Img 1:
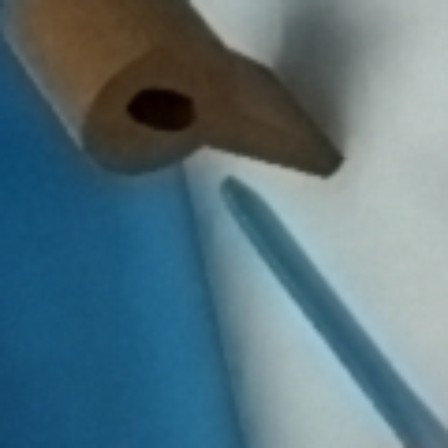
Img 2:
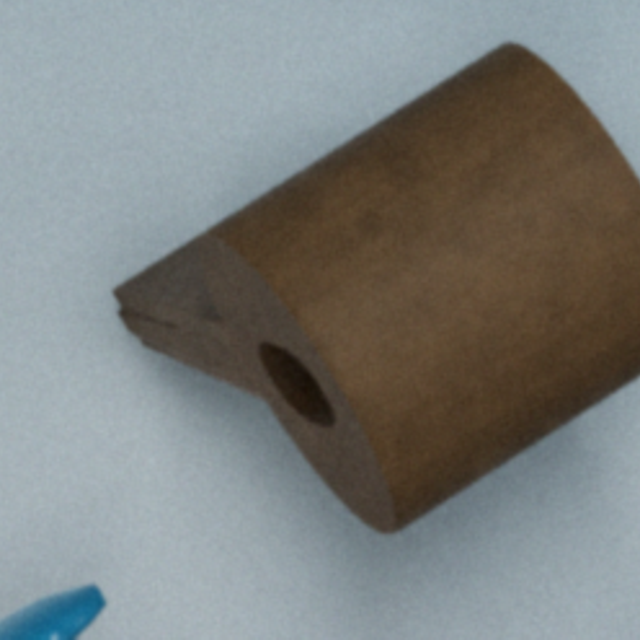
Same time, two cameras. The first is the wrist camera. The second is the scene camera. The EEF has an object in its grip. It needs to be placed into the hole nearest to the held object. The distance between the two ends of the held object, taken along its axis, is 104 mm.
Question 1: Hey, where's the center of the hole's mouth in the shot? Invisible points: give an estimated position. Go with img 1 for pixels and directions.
(164,110)
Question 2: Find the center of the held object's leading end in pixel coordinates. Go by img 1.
(229,180)
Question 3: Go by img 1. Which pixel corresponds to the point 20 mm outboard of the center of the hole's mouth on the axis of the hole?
(219,182)
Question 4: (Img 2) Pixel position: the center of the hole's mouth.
(296,384)
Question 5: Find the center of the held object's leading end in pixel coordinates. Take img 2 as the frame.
(100,594)
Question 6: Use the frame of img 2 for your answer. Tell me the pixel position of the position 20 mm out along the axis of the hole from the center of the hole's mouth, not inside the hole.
(113,501)
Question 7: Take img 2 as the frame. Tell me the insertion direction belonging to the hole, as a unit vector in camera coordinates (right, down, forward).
[0.83, -0.52, 0.22]
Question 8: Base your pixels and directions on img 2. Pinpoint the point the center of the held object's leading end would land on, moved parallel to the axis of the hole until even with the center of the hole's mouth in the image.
(344,438)
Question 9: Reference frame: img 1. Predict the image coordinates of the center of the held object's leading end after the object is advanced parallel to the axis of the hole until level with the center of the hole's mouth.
(154,81)
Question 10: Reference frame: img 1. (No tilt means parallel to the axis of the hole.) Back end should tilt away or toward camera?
toward
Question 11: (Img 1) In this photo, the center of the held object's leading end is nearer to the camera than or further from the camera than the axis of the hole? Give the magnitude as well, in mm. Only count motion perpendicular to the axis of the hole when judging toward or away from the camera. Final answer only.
nearer, 8 mm
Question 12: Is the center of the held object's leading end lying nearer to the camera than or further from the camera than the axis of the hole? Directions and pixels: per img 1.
nearer
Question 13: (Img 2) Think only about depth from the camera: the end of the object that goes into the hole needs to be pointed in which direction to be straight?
Away from the camera
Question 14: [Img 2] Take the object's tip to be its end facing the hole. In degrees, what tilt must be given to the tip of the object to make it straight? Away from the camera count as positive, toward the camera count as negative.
+4°
